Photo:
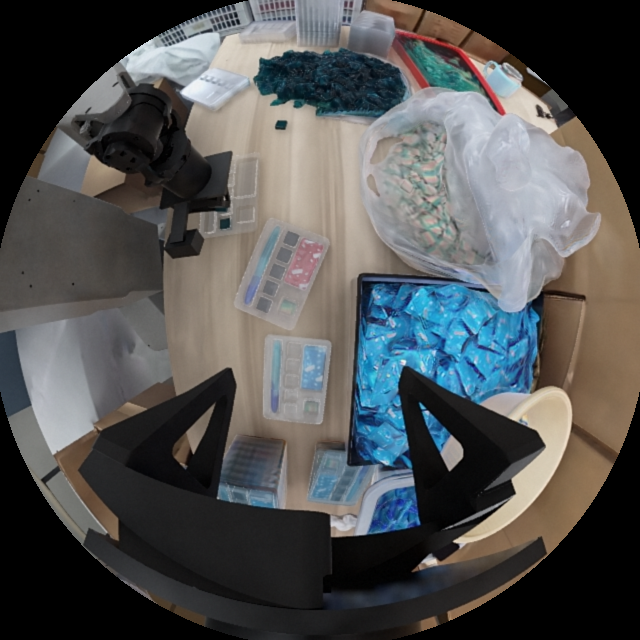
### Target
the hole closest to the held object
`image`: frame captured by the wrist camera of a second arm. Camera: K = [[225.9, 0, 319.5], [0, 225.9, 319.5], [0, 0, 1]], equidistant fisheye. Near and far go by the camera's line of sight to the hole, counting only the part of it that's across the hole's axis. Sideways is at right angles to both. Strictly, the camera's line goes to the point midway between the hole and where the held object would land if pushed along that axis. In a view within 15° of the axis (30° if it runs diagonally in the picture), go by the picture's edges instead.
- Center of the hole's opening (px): (224, 207)
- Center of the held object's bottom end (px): (223, 207)
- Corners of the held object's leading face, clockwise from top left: (219, 201), (229, 201), (227, 213), (216, 212)
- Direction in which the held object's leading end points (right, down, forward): [-0.01, -0.17, 0.98]
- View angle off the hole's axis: 31.6°
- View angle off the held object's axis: 30.4°
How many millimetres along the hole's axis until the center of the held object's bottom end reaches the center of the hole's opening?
Hard to tell at this size: probably 0 to 7 mm. A closer look would settle it.
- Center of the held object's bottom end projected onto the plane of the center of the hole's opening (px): (223, 207)
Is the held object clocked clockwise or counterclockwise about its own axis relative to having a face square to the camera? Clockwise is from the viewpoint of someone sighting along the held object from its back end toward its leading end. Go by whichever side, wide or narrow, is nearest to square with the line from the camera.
Counterclockwise
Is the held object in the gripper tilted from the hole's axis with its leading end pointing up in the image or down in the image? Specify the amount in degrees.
Unclear from this view: somewhere between 31.0° up and 7.0° down. A closer look or another angle would help.
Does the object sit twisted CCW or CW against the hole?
It sits twisted 10.6° CW.
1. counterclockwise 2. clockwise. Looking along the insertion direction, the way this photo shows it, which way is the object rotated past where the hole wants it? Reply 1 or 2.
2
